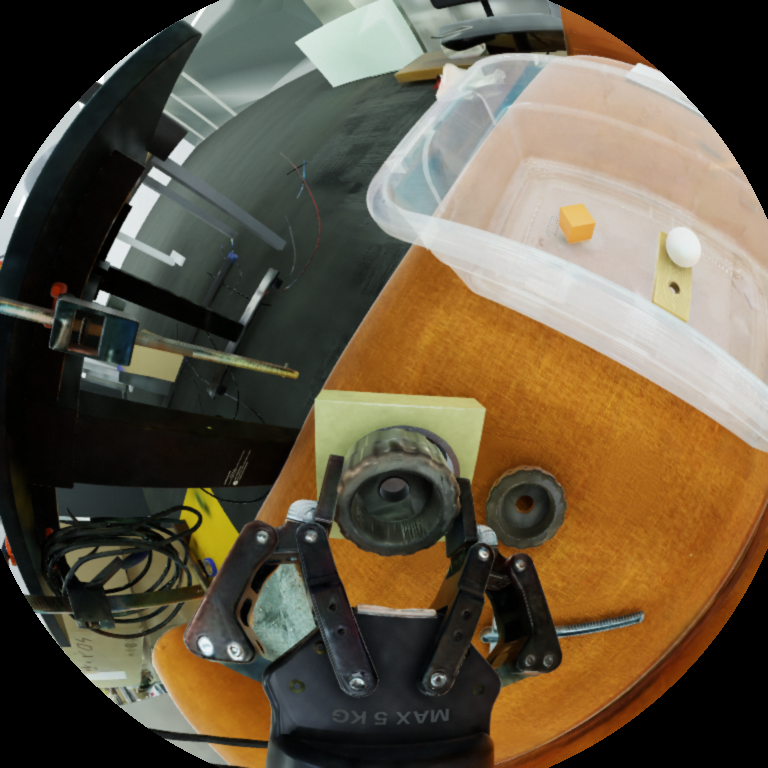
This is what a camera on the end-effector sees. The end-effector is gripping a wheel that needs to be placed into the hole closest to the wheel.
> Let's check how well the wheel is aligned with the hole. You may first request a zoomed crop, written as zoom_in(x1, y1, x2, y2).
zoom_in(290, 360, 510, 580)
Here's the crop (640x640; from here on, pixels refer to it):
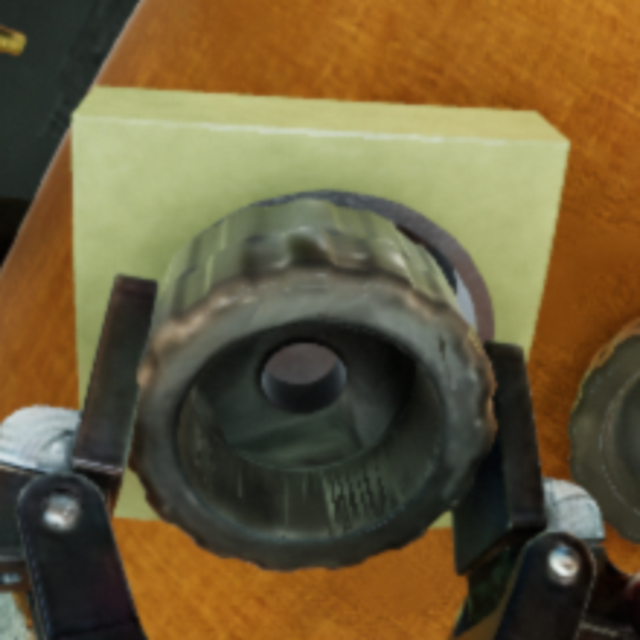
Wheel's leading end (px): [300, 350]
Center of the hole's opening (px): [320, 354]
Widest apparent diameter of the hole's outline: 315 px
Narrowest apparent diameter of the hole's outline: 261 px
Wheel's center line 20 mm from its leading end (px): [307, 406]
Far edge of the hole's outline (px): [332, 472]
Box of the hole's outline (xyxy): [162, 209, 475, 473]
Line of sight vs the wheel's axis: 28°
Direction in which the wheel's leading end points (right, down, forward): [-0.03, -0.16, 0.99]
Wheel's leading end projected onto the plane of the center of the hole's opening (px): [297, 319]
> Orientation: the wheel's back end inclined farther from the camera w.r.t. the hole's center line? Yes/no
No
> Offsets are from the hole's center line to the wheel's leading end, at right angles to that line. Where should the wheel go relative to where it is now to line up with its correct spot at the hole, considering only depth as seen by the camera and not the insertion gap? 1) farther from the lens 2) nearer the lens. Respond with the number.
1
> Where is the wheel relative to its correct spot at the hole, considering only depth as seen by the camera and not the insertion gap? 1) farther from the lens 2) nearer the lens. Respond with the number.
2
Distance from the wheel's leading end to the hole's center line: 10 mm
